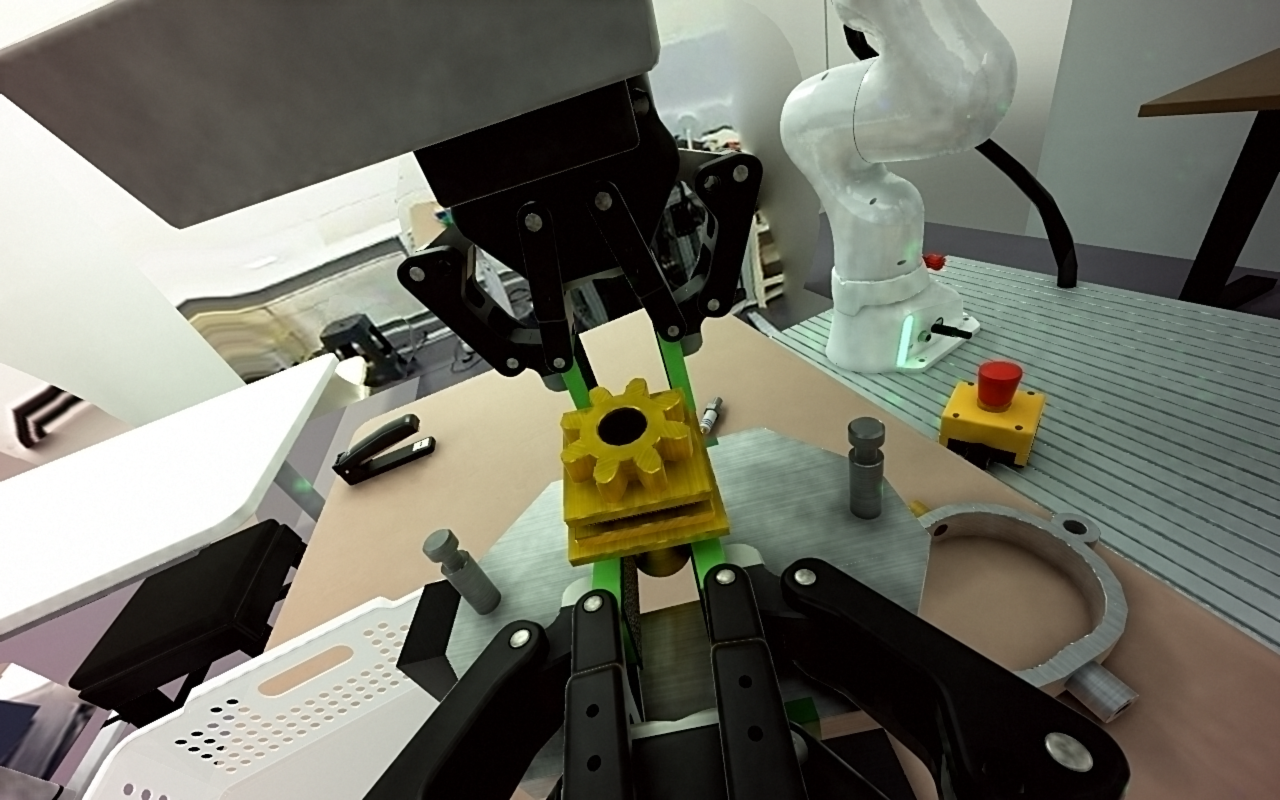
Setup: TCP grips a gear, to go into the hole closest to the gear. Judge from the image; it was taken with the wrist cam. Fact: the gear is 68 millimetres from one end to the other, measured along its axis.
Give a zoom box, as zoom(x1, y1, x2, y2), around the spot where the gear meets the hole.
zoom(480, 360, 800, 680)
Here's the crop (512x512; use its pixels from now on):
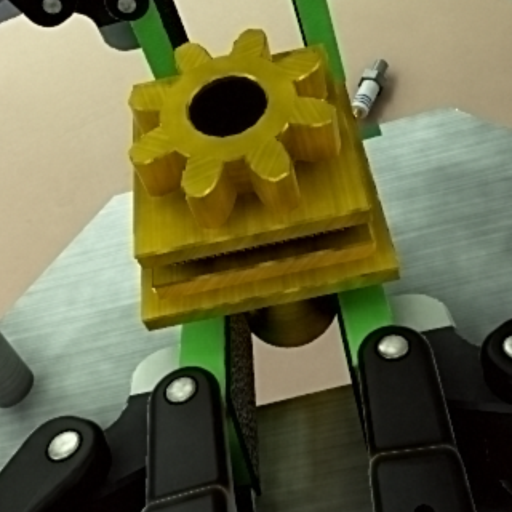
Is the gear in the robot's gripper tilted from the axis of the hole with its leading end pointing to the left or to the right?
left
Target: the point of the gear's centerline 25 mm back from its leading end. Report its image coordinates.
[271, 242]
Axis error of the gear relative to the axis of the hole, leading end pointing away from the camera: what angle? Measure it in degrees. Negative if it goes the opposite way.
12
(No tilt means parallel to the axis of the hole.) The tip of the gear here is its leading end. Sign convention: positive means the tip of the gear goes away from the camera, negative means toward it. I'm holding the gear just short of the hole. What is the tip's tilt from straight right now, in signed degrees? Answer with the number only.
12
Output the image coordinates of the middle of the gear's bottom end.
[289, 299]
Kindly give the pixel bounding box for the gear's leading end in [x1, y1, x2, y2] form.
[241, 254, 338, 348]
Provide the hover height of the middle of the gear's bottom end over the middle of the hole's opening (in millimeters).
2.9
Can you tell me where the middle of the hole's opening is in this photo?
[303, 314]
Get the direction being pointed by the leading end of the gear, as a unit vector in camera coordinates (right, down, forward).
[0.18, 0.68, 0.71]
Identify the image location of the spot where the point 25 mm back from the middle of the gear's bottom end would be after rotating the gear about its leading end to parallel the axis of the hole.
[259, 224]
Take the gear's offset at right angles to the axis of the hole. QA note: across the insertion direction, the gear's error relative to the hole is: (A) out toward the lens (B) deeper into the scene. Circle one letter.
B
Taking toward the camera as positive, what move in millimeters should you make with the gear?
3.0 mm
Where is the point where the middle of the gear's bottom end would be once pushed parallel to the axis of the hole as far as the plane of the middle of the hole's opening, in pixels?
[292, 307]
